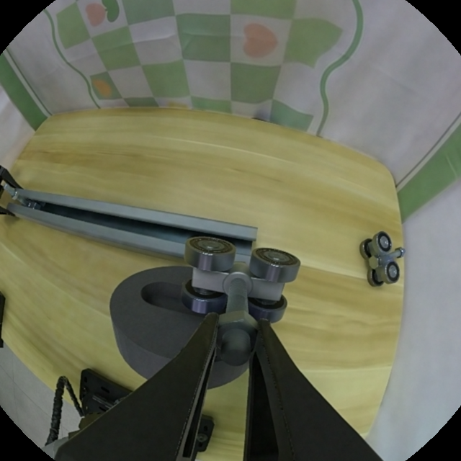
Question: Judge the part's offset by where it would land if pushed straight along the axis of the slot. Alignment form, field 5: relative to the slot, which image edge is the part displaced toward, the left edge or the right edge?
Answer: Right edge

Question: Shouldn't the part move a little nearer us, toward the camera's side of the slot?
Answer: No
